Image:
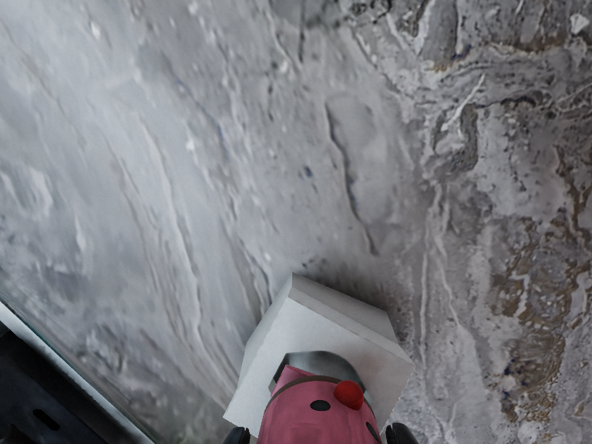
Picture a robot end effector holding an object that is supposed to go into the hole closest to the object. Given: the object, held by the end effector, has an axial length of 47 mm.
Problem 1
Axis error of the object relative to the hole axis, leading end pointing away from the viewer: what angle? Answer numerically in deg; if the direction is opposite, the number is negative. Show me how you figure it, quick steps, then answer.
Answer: If it were straight, the object would be seen about 24° from end-on
It's seen about 31° from end-on
Its tail end leans 31 - 24 = 7° away from the viewer, so its leading end points toward the viewer
So: -7
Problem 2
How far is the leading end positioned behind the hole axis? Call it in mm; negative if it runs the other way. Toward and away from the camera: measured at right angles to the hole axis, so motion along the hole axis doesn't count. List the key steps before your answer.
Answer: Leading end at (318, 397), hole at (319, 394)
Gap along the axis ≈ 1.6 mm
Pushed straight in, it lands at (318, 395)
Its miss has a component of 0.8 px away from the viewer
Scale that way ≈ 3.04 px/mm
Offset = 0.8 / 3.04 = 0.3 mm
So: 0.3
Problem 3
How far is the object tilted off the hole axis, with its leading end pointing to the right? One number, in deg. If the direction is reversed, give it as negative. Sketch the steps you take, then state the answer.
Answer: Leading end at (318, 397)
10 mm back along its center line: (318, 416)
If it were straight, that would be at (319, 412)
The difference has a component of 0.7 px to the left
At about 3.29 px/mm, that's 0.7 / 3.29 = 0.2 mm
Its tail end leans asin(0.2 / 10) = 1° that way, so its leading end points to the right
So: 1
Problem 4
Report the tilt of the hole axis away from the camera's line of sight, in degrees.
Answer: 23
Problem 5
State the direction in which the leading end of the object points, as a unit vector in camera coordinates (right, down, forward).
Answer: [0.06, -0.09, 0.99]
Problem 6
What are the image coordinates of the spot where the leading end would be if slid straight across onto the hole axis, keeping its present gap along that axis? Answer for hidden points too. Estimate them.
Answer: (319, 396)
